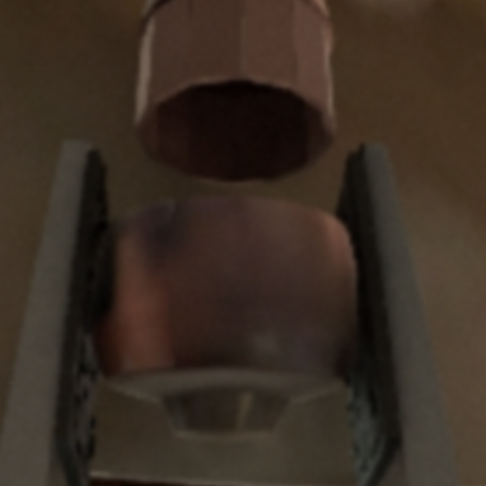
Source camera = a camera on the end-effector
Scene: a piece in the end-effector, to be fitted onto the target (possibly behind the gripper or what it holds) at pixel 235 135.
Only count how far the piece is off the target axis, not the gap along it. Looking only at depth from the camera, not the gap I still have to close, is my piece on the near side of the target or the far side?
It's on the near side.
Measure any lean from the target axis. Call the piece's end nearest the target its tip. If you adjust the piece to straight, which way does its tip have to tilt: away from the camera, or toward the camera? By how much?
Away from the camera, 8 degrees
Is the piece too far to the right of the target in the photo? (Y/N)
N
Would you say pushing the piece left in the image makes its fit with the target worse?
Yes
